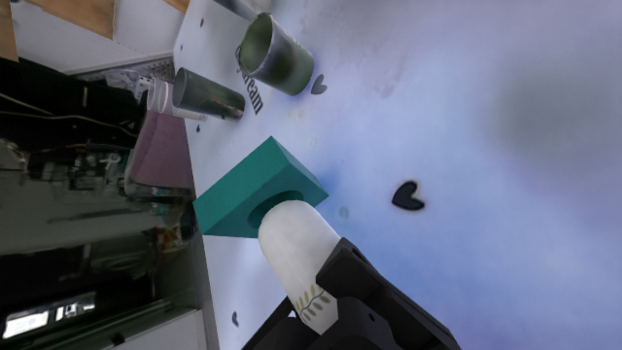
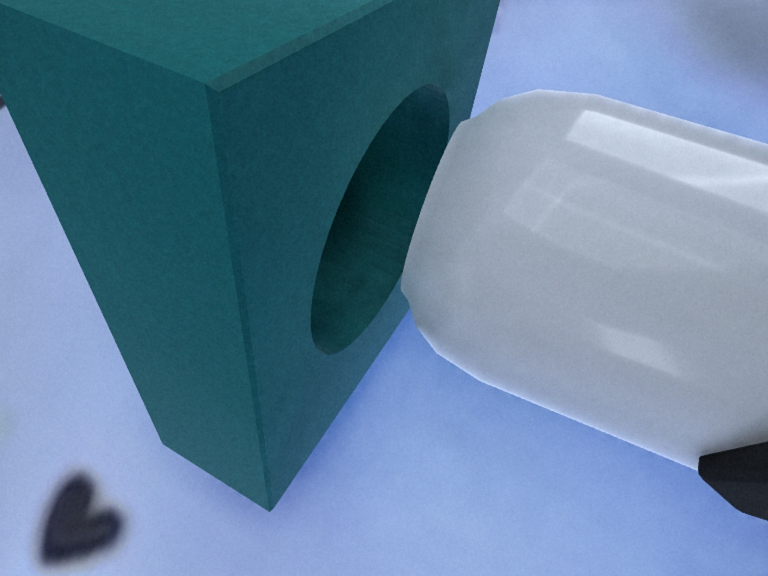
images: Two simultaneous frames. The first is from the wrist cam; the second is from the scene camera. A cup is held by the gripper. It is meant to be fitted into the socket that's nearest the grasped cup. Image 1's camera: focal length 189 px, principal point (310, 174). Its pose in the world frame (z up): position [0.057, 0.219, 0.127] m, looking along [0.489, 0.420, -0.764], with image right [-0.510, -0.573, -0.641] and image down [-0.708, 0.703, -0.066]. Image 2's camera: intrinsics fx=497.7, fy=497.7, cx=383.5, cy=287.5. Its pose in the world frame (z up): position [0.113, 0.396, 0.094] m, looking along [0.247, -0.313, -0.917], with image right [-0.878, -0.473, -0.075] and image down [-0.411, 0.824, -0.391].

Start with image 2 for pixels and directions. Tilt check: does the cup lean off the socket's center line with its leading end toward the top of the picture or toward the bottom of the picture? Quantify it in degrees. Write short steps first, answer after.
Leading end at (433, 209)
50 mm back along its center line: (665, 291)
If it were straight, that would be at (668, 306)
The difference has a component of 14.0 px toward the top of the picture
At about 5.19 px/mm, that's 14.0 / 5.19 = 2.7 mm
Its rear end leans asin(2.7 / 50) = 3° that way, so its leading end points toward the bottom of the picture
Answer: 3 degrees down

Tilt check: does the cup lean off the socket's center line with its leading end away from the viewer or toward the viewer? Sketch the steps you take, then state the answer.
If it were straight, the cup would be seen about 77° from end-on
It's seen about 84° from end-on
Its rear end leans 84 - 77 = 7° away from the viewer, so its leading end points toward the viewer
Answer: toward

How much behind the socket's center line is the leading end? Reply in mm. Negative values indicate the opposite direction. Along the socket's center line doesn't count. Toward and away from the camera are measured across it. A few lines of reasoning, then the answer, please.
Image 2: leading end at (433, 209), socket at (388, 228)
Image 1: leading end at (278, 214), socket at (277, 210)
Let g be the gap along the axis, d the offset away from image 2's camera, and s the offset downward in image 2
s ≈ -7.6 mm
In image 2 it looks 7.2 mm out along the axis: 0.96 g + 0.29 d + 0.01 s = 7.2
In image 1 it looks -0.4 mm across the axis (right is positive): 0.95 d - 0.31 s = -0.4
Solving: g = 8.5 mm, d = -2.9 mm
Answer: -2.9
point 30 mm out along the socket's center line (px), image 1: (290, 235)
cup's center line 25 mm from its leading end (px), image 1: (293, 234)
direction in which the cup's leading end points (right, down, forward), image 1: [-0.61, -0.64, 0.47]
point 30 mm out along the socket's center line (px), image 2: (512, 281)
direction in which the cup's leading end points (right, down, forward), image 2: [-0.92, -0.35, 0.14]
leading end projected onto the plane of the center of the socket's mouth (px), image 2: (398, 195)
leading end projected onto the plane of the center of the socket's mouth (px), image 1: (275, 207)

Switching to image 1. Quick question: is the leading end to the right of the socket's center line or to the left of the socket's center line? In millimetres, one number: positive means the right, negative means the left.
-0.4

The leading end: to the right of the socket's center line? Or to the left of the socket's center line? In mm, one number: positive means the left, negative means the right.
0.4

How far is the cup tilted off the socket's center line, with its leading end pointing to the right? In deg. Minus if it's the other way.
-7
